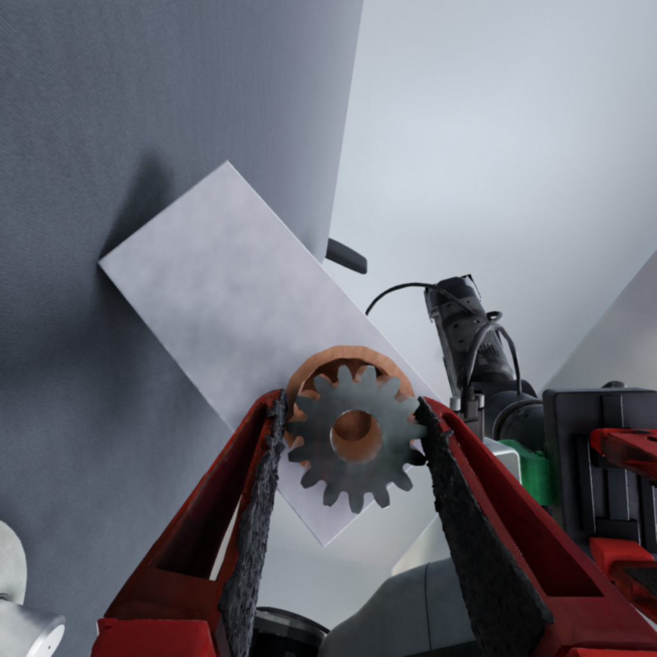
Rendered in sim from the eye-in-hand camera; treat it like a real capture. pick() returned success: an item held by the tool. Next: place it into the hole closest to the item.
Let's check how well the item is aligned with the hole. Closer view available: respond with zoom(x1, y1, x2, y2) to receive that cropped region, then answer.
zoom(220, 280, 480, 540)
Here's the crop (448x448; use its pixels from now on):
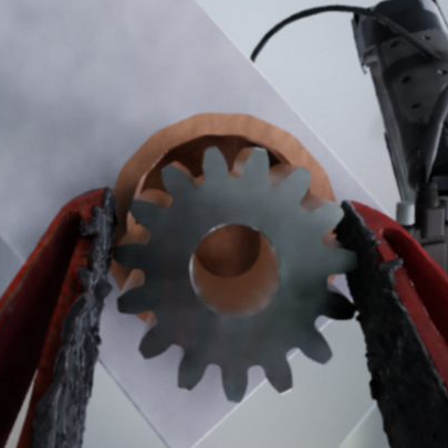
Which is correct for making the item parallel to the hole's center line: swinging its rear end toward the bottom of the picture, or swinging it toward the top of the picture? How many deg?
1 degree down
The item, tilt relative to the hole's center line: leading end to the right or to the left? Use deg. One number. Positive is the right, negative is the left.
0
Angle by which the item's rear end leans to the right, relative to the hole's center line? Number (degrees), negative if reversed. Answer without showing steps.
0
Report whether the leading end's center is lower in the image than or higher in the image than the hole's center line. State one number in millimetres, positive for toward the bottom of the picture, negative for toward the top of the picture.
+2
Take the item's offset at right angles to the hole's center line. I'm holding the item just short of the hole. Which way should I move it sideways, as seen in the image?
Left.
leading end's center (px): [226, 242]
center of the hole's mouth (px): [222, 230]
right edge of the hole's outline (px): [320, 230]
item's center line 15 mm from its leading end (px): [231, 256]
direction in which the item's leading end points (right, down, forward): [0.02, 0.14, 0.99]
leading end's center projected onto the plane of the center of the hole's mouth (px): [226, 240]
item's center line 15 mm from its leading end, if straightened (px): [232, 259]
